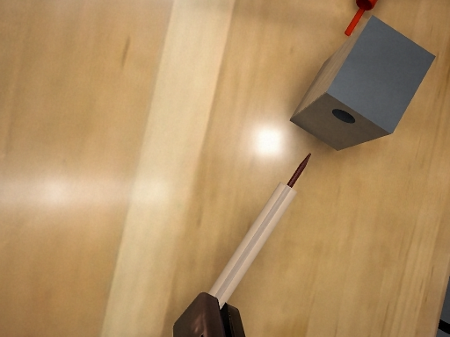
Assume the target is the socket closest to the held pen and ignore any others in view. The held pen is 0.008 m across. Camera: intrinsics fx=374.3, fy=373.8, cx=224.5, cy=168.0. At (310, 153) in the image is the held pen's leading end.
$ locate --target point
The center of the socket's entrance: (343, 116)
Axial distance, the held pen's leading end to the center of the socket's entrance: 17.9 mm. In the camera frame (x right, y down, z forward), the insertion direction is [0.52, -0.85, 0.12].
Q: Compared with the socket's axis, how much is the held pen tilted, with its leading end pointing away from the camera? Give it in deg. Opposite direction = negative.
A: -4
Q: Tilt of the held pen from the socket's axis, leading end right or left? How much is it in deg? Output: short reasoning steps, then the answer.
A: Leading end at (310, 153)
50 mm back along its center line: (241, 259)
If it were straight, that would be at (245, 263)
The difference has a component of 5.7 px left
At about 2.62 px/mm, that's 5.7 / 2.62 = 2.2 mm
Its rear end leans asin(2.2 / 50) = 3° that way, so its leading end points right
Answer: 3° right
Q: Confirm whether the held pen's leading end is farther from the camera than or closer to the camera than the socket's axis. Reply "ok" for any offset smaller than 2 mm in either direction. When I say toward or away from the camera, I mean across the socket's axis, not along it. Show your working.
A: Leading end at (310, 153), socket at (343, 116)
Gap along the axis ≈ 17.9 mm
Pushed straight in, it lands at (332, 116)
Its miss has a component of 5.3 px farther from the camera
Scale that way ≈ 0.98 px/mm
Offset = 5.3 / 0.98 = 5.4 mm
Answer: Farther
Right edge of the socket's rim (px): (354, 122)
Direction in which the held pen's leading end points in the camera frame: [0.55, -0.83, 0.04]
